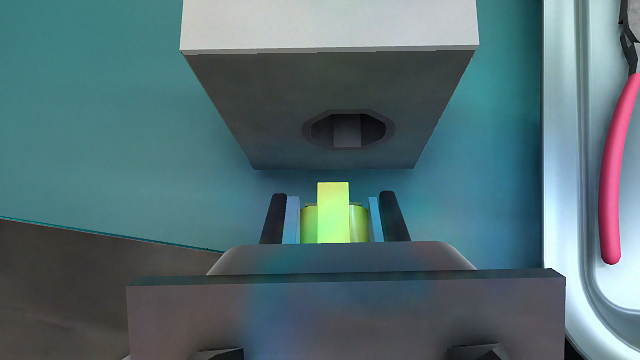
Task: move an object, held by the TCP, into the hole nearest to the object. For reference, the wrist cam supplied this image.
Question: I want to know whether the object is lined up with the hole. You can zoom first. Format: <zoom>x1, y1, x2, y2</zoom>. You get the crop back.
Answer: <zoom>200, 50, 420, 270</zoom>
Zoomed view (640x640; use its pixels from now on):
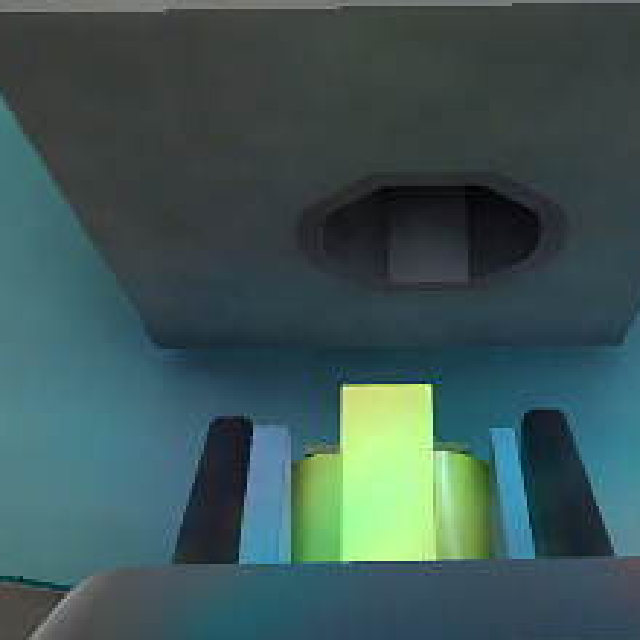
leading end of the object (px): (388, 437)
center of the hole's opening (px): (430, 238)
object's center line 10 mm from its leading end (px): (389, 538)
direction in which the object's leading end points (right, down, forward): [0.00, -0.91, 0.42]
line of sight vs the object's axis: 67.8°
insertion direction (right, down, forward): [0.00, -0.97, 0.25]
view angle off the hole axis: 70.2°
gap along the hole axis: 22.2 mm
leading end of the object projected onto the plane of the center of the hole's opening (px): (387, 217)
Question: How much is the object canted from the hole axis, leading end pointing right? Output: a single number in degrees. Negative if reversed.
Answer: -0.6
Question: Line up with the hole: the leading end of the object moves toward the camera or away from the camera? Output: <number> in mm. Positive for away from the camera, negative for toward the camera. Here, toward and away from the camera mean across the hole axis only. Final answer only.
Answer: 6.3
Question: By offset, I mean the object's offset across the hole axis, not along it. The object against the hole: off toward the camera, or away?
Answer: toward the camera
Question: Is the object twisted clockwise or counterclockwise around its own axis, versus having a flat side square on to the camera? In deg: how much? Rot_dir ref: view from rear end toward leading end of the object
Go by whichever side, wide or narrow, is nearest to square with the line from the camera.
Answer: counterclockwise, 0.5°
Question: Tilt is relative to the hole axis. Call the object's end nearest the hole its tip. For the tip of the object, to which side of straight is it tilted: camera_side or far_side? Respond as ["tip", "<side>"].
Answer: ["tip", "far_side"]
